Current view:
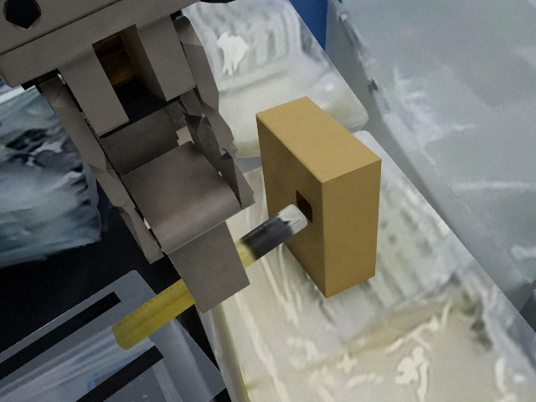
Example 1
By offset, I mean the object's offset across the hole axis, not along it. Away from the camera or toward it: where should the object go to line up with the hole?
Away from it
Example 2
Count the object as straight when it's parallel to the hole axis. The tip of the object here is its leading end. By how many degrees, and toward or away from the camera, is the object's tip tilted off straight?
7 degrees, toward the camera.
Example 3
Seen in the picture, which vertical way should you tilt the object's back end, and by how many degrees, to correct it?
Up, 12°
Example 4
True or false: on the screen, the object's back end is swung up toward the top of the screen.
False
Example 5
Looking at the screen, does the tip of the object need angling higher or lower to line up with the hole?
Lower
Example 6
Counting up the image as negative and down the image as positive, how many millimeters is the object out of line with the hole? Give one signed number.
+2.0 mm
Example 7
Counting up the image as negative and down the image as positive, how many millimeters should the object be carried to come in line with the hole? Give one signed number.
-2.0 mm
